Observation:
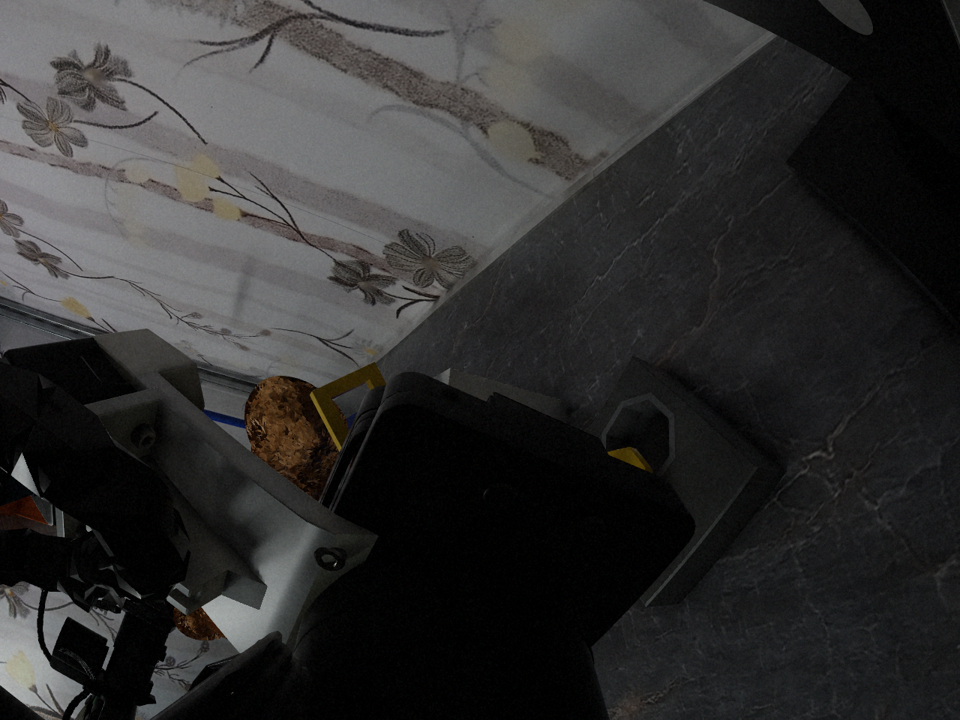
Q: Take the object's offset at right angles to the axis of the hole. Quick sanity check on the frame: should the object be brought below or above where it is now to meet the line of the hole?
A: Above
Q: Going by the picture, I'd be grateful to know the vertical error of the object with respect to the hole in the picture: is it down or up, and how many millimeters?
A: Down, 22.7 mm
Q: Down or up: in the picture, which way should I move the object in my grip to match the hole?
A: up
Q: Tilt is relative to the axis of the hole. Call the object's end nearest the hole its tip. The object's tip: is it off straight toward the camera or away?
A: Toward, by 4°.
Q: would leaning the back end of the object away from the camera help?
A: no
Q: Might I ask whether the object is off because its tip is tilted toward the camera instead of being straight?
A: Yes
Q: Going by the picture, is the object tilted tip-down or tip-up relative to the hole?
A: tip-down
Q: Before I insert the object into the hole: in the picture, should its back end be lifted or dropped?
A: Dropped
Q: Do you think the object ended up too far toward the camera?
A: Yes
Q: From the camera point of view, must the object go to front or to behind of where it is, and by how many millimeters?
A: To behind, 2.5 mm
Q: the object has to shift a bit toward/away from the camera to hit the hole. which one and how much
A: away, 2.5 mm
